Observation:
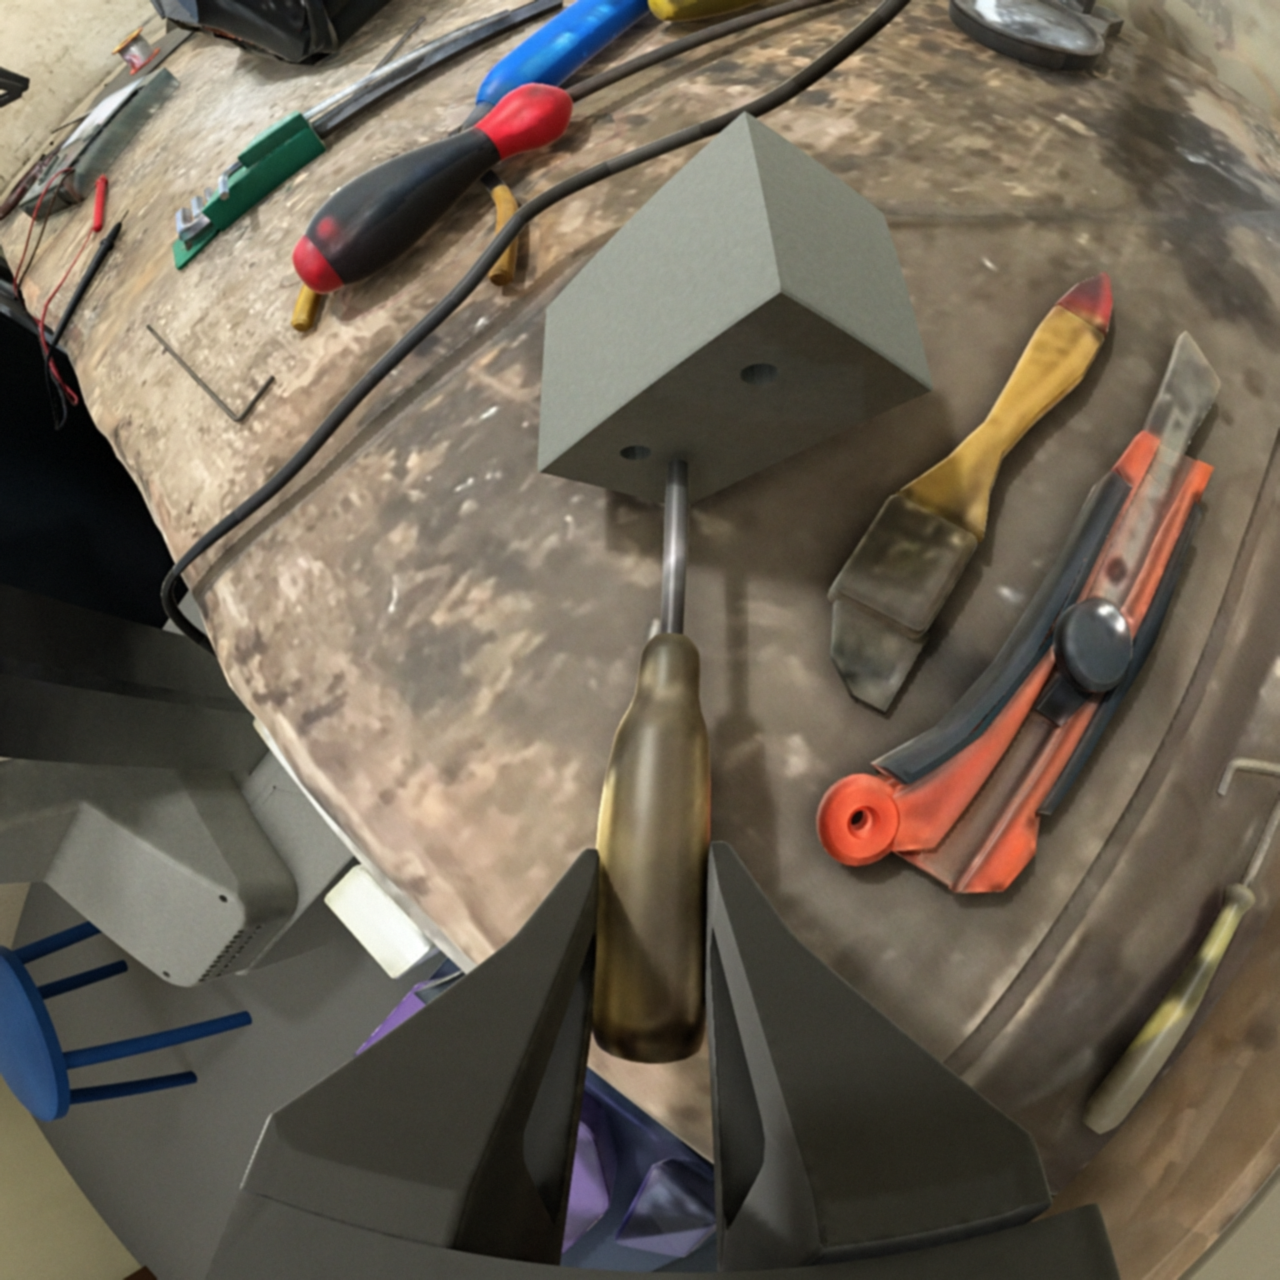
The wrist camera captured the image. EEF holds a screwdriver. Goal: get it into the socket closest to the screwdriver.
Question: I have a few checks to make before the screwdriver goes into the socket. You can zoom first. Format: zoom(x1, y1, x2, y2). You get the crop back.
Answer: zoom(580, 400, 770, 590)
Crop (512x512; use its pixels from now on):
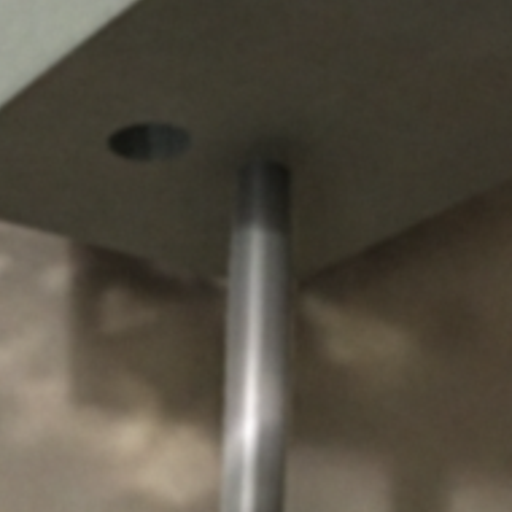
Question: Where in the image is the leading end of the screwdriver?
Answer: (264, 165)
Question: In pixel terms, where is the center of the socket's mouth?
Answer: (150, 142)
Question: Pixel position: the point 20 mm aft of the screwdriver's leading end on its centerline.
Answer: (259, 404)
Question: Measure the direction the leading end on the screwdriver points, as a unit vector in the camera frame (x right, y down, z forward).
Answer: [0.04, -0.96, 0.28]
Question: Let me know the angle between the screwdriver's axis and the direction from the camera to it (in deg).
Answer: 58.1°
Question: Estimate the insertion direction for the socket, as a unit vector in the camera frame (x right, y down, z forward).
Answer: [-0.02, -0.98, 0.19]
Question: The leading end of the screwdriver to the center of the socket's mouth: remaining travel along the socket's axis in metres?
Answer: 0.0008 m
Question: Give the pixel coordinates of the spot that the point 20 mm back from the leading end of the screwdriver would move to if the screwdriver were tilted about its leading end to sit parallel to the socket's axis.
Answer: (274, 414)
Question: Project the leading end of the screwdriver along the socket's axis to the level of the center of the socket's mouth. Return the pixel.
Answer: (264, 156)
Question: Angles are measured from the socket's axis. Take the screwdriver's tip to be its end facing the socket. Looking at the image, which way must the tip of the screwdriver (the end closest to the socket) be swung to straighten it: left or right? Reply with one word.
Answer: left
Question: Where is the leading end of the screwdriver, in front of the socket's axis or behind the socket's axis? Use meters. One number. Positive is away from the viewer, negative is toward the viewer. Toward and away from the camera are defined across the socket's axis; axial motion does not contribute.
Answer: 0.0029
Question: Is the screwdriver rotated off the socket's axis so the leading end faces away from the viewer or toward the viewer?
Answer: Away
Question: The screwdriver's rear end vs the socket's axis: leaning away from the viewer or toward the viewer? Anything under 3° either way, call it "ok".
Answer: Toward
